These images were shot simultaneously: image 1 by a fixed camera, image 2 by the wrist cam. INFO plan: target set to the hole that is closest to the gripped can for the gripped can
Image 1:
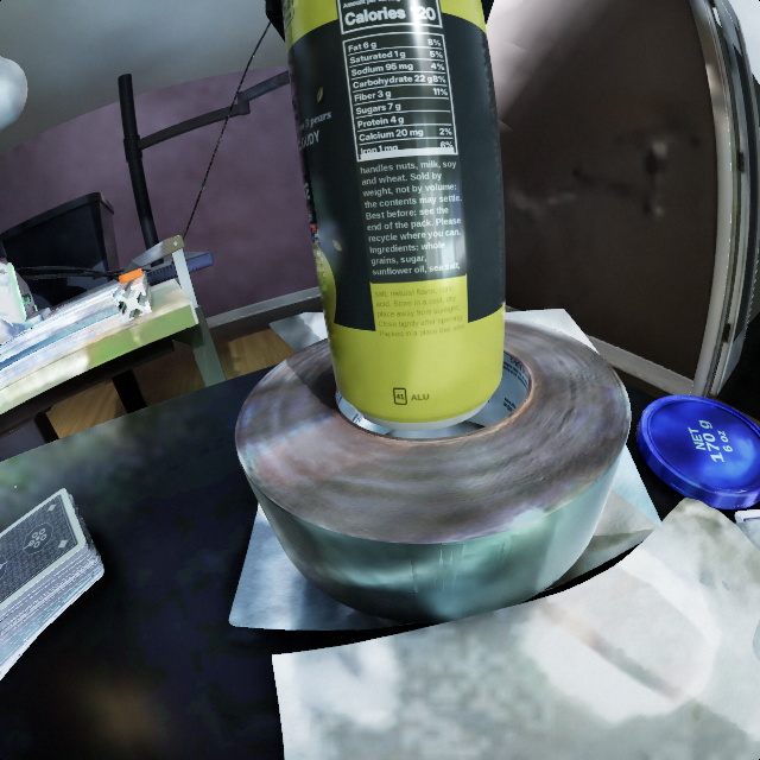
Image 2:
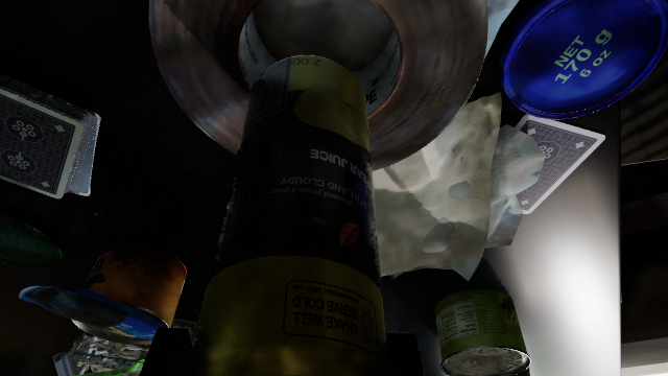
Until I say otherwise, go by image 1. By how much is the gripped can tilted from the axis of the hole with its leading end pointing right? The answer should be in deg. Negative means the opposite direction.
-1.7
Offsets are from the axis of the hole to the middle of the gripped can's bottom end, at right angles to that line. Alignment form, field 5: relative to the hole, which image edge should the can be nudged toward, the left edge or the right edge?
Right edge
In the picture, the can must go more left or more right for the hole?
More right
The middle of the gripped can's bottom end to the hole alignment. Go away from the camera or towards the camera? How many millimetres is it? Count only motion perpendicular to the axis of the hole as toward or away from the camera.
16.3 mm away
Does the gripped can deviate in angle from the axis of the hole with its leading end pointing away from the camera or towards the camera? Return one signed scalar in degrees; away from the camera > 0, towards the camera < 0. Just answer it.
0.4
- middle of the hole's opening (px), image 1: (431, 378)
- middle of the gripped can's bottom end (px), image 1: (419, 389)
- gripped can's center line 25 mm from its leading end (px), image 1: (415, 321)
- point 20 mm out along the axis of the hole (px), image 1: (426, 330)
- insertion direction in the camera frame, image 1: [0.13, 0.87, 0.47]
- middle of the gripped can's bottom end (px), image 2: (308, 99)
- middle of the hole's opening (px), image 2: (319, 64)
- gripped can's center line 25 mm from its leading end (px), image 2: (306, 132)
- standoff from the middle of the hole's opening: 5.1 mm
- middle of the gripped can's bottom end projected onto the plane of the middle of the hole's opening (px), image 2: (309, 92)
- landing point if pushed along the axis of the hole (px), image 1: (421, 401)
